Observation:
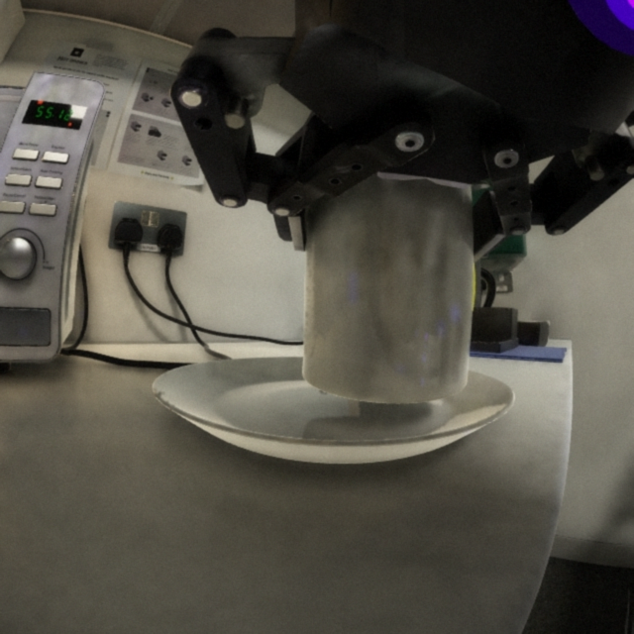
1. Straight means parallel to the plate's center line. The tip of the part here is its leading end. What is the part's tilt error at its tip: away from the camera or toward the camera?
The tip is off by 5° away from the camera.
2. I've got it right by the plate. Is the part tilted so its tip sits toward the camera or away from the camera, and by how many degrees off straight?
Tip away from the camera, 5°
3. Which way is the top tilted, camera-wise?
Toward the camera.
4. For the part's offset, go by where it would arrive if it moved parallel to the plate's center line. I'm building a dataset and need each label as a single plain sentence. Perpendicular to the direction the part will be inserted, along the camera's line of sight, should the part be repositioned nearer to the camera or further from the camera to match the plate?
It should be repositioned further from the camera.
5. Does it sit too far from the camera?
No.
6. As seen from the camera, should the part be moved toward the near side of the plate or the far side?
far
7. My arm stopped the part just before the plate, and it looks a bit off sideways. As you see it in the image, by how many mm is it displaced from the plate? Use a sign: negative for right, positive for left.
-26.4 mm
